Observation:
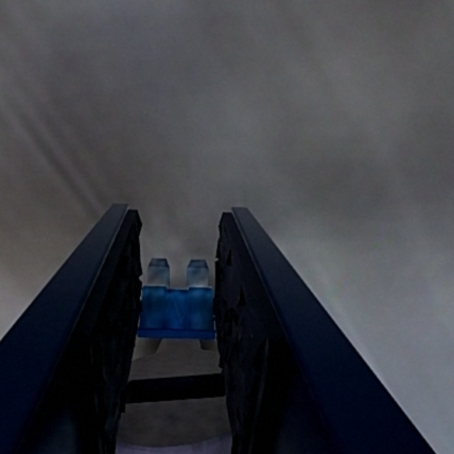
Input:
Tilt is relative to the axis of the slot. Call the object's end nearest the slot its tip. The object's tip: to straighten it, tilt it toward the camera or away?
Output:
Away, by 8°.

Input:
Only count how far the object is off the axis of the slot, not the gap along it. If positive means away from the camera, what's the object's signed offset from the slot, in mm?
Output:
+3.4 mm

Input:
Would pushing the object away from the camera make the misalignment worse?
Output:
Yes

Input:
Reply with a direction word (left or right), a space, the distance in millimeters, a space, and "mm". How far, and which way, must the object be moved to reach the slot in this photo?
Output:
left 1.9 mm

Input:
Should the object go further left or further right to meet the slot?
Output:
left

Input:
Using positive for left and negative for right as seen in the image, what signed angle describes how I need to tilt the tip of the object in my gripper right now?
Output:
-8°

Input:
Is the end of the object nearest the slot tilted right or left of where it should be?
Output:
left

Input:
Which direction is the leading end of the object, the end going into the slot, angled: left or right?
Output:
left
